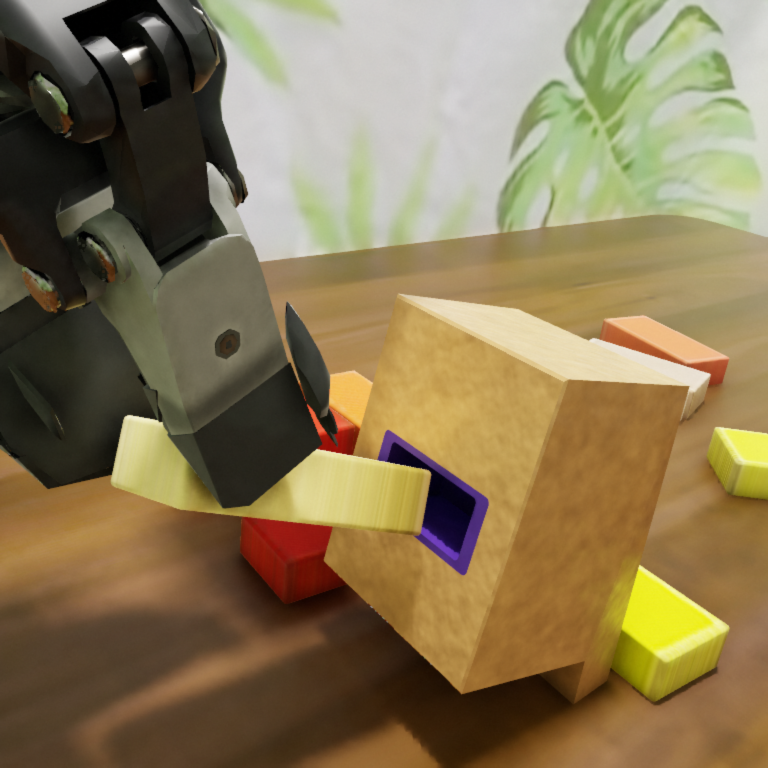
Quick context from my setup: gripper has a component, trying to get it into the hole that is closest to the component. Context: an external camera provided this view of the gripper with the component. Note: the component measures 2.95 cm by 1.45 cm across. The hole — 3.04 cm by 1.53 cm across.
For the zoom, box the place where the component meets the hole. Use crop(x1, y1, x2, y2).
crop(150, 298, 620, 768)
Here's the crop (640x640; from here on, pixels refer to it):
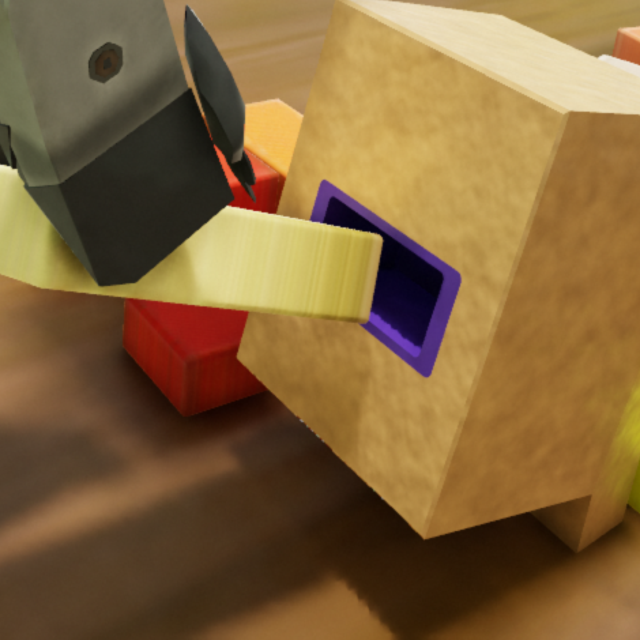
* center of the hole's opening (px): [372, 273]
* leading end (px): [318, 266]
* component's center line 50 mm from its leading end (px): [60, 227]
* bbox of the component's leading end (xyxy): [257, 214, 386, 325]
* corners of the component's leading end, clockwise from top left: [272, 214], [386, 235], [370, 325], [257, 294]
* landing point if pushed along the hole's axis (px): [345, 265]

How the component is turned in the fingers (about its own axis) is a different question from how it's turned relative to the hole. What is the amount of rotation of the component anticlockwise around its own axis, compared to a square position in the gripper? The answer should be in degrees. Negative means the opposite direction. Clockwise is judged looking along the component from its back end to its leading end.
3

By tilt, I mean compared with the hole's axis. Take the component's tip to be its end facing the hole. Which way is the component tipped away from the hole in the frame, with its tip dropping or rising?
dropping

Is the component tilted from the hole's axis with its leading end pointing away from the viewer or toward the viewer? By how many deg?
away, 3 deg

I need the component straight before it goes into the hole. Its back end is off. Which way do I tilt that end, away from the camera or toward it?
Away from the camera.

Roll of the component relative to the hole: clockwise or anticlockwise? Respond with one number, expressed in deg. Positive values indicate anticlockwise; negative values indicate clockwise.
19

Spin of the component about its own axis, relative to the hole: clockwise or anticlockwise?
anticlockwise

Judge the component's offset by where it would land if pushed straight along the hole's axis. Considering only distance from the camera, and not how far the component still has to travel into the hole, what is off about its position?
It is too far from the camera

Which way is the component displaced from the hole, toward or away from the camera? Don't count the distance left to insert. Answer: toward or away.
away
